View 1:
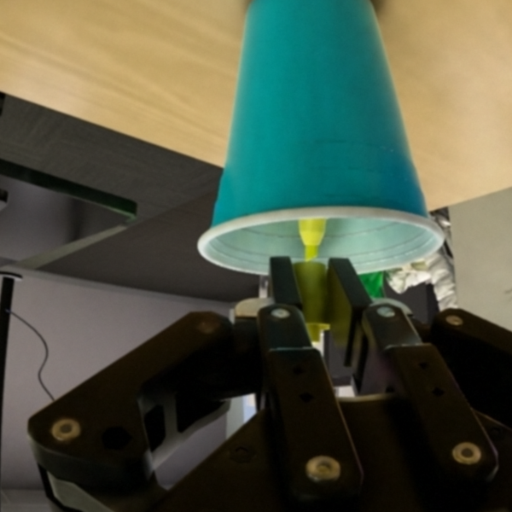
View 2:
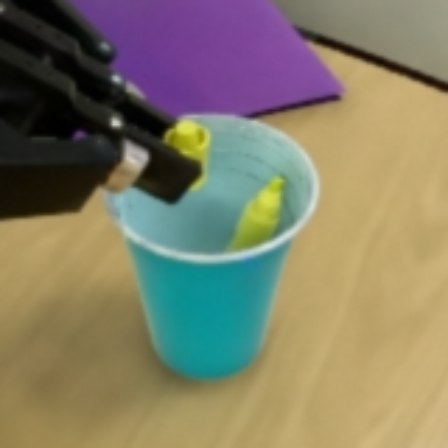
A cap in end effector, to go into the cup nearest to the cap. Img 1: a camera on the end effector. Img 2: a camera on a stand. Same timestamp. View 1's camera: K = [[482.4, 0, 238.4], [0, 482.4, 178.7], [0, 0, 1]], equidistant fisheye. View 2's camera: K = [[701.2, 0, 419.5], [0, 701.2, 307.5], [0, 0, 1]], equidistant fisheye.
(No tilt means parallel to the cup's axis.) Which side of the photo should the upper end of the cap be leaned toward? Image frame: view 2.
The right.
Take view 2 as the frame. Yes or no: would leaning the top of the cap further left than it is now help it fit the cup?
no
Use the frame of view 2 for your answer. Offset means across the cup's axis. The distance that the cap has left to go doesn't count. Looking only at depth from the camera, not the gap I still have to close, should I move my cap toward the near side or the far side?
Toward the far side.
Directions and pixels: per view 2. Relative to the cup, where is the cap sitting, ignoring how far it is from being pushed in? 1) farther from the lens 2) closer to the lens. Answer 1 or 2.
2
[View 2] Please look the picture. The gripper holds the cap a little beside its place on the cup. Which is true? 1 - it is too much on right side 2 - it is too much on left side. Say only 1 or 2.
2
